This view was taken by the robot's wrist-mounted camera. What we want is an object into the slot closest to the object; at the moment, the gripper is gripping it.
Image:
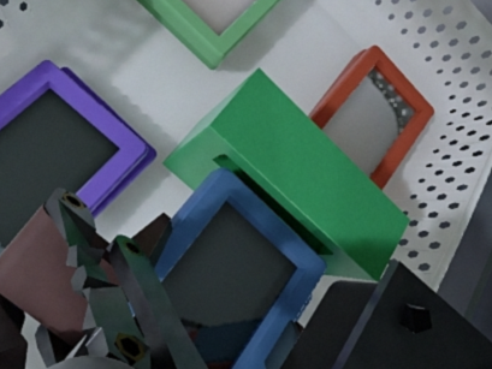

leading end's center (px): (273, 216)
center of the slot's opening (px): (274, 207)
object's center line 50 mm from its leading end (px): (208, 307)
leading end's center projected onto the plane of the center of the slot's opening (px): (277, 211)
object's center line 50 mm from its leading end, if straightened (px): (210, 308)
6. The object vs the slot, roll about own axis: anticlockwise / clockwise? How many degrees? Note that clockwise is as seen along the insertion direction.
clockwise, 2 deg
